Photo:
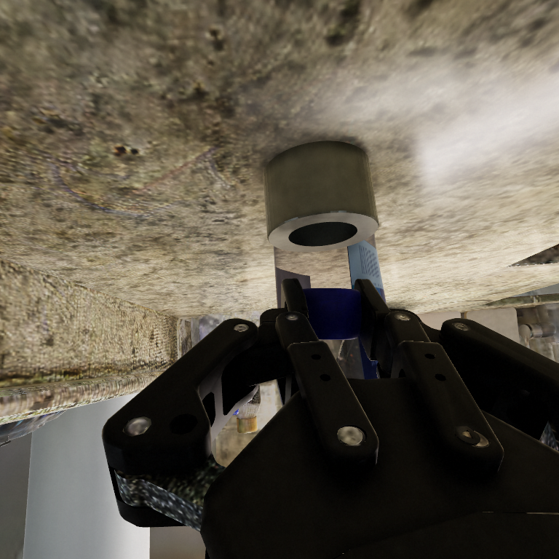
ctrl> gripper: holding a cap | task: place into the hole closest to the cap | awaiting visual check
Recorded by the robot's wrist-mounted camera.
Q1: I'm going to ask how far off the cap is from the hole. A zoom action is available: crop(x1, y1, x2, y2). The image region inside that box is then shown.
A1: crop(240, 200, 420, 380)
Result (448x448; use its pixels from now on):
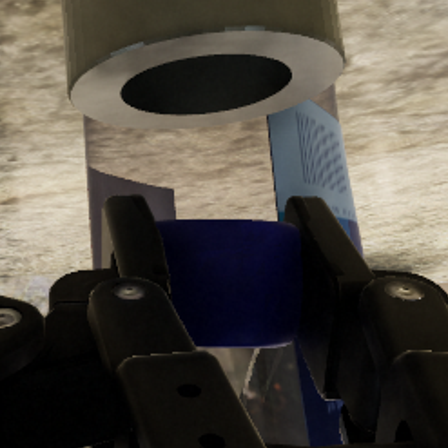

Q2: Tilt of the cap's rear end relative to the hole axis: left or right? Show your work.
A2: Leading end at [218, 223]
20 mm back along its center line: [216, 329]
If it were straight, that would be at [230, 329]
The difference has a component of 13.8 px left
At about 5.4 px/mm, that's 13.8 / 5.4 = 2.6 mm
Its rear end leans asin(2.6 / 20) = 7° that way, so its leading end points right
Final answer: Left

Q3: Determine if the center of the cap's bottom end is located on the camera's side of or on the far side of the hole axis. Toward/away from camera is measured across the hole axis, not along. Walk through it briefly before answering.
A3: Leading end at [218, 223], hole at [204, 87]
Gap along the axis ≈ 24.8 mm
Pushed straight in, it lands at [204, 100]
Its miss has a component of 12.4 px away from the camera
Scale that way ≈ 1.71 px/mm
Offset = 12.4 / 1.71 = 7.3 mm
Final answer: Far side

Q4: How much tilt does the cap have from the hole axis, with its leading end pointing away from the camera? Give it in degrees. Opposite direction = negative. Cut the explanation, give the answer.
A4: -6

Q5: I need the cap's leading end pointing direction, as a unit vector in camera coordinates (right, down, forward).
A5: [0.03, -0.99, 0.10]

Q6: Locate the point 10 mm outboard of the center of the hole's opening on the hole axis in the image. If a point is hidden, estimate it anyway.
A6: [210, 138]
